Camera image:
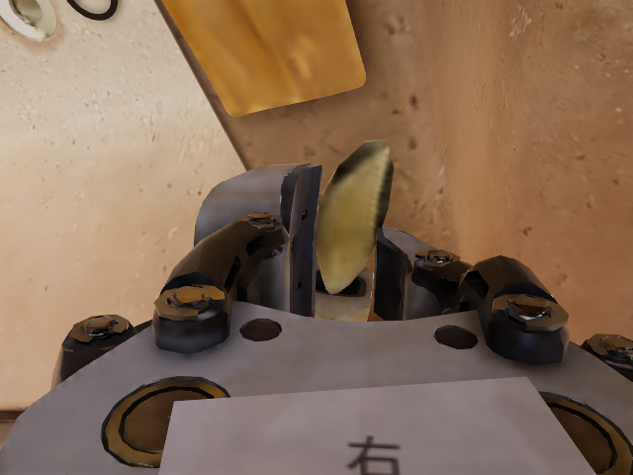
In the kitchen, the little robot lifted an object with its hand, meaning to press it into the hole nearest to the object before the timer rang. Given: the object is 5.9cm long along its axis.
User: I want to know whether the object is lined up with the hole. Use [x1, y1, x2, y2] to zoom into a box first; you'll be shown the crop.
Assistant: [200, 150, 420, 370]
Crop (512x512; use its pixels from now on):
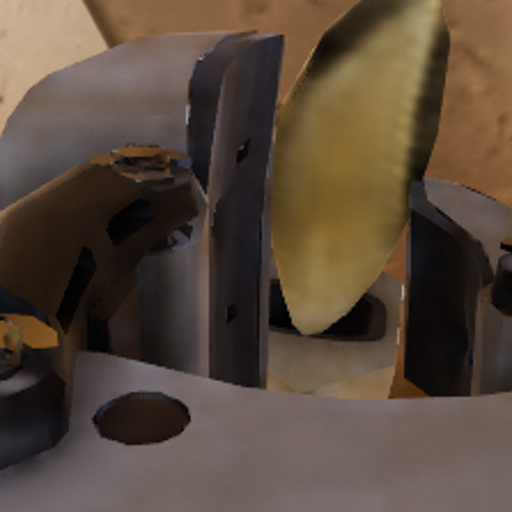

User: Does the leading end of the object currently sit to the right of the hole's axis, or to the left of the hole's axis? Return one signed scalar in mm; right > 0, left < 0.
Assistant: 0

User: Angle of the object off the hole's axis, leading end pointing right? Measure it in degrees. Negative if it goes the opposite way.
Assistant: -5

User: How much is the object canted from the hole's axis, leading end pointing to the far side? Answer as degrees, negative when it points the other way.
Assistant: -5

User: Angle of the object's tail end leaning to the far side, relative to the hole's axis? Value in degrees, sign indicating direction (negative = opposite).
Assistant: 5

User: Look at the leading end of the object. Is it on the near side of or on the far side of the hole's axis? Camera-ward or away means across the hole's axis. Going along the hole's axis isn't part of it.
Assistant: near side

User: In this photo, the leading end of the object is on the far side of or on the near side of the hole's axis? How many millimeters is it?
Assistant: 5 mm to the near side

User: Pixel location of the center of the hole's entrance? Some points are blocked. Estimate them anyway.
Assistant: [313, 309]

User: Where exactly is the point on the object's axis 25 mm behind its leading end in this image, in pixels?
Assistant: [343, 205]

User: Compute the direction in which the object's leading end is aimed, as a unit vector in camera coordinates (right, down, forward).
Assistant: [-0.16, 0.71, 0.69]

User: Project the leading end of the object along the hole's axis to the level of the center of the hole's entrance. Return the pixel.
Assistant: [306, 338]

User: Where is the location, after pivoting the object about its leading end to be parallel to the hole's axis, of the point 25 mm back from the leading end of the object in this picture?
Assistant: [324, 215]

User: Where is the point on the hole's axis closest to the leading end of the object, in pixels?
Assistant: [314, 302]
